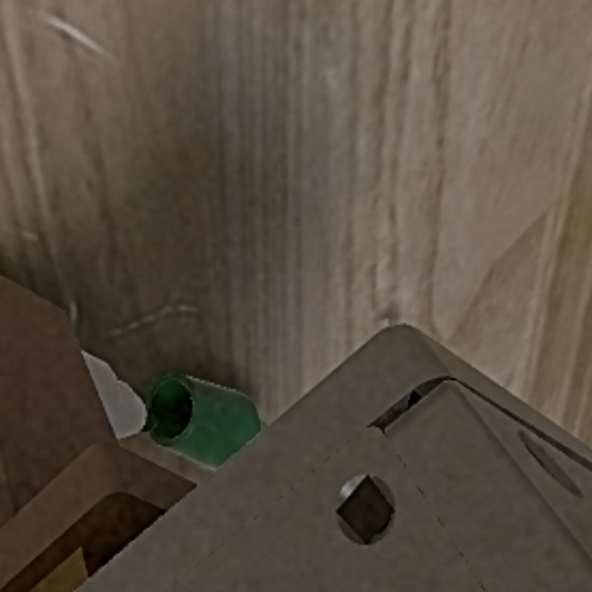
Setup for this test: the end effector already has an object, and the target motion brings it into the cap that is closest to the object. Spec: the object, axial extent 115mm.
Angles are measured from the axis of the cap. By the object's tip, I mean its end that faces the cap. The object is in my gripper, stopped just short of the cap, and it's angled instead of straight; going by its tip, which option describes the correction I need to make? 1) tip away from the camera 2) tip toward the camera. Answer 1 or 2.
2
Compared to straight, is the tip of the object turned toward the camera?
No
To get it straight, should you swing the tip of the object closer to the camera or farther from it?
closer
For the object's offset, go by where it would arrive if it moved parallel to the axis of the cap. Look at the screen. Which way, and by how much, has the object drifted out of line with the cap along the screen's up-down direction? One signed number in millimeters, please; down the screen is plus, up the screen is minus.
+4 mm
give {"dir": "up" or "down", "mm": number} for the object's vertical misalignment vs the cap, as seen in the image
{"dir": "down", "mm": 4}
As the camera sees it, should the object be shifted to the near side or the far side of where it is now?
the far side
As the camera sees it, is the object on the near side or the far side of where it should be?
the near side
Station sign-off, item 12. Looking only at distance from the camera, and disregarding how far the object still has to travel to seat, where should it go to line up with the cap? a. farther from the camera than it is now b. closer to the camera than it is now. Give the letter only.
a
